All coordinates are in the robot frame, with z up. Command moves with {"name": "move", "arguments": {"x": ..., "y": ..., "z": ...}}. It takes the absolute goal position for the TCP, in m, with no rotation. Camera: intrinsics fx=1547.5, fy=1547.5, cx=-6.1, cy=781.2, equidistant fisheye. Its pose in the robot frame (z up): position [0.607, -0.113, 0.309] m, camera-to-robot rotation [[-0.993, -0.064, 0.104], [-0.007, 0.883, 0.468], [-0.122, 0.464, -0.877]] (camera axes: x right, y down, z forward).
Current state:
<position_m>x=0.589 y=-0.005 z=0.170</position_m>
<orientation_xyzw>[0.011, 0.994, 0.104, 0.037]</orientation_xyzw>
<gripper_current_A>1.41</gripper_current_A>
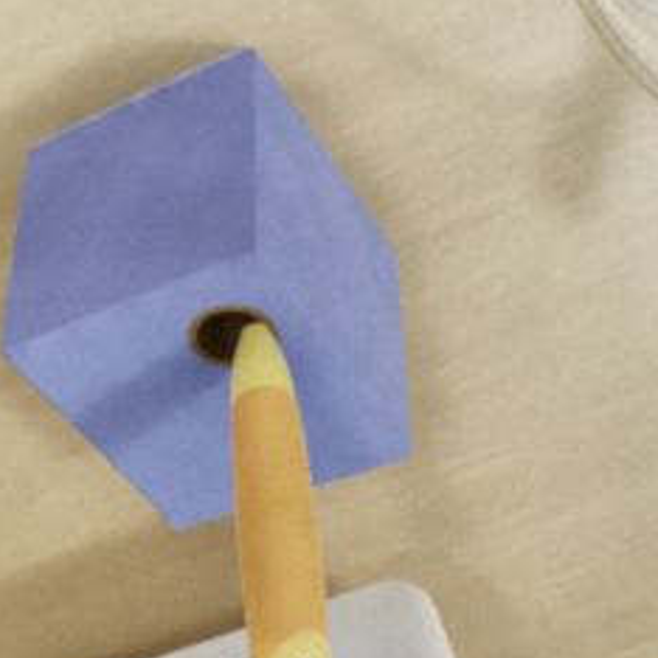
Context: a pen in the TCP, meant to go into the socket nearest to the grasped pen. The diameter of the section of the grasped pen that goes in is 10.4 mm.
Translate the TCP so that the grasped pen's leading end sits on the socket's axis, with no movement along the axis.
{"name": "move", "arguments": {"x": 0.592, "y": -0.002, "z": 0.168}}
